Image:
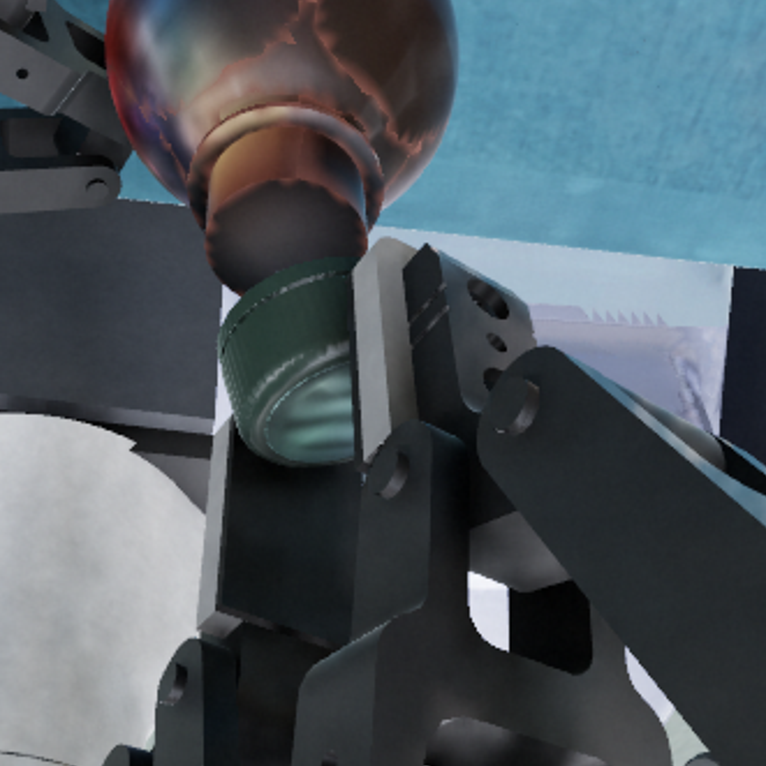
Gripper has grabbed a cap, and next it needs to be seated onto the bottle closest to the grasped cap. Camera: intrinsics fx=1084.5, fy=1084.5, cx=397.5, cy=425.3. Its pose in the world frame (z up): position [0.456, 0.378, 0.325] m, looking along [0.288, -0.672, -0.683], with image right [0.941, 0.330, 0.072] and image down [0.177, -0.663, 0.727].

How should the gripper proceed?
Tilt the cap's back end 16 degrees left and 10 degrees closer to the camera, pivoting on its leading end. Move the cap 3.8 mm left and 0.7 mm farther from the camera. Then slide it straight on.
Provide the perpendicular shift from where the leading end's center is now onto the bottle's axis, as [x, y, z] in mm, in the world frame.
[-3.5, -1.7, 0.0]
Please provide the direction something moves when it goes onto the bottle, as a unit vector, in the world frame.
[0.00, 0.00, -1.00]
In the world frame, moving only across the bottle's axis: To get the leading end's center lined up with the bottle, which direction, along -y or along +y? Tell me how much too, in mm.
1.7 mm -y
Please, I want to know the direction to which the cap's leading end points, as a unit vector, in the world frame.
[-0.31, 0.08, -0.95]
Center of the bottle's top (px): (287, 247)
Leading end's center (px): (314, 325)
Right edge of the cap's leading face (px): (408, 303)
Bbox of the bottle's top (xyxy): [204, 177, 368, 309]
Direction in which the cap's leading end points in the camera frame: [-0.33, -0.80, 0.50]
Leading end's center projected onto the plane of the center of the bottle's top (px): (311, 243)
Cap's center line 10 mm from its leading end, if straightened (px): (315, 374)
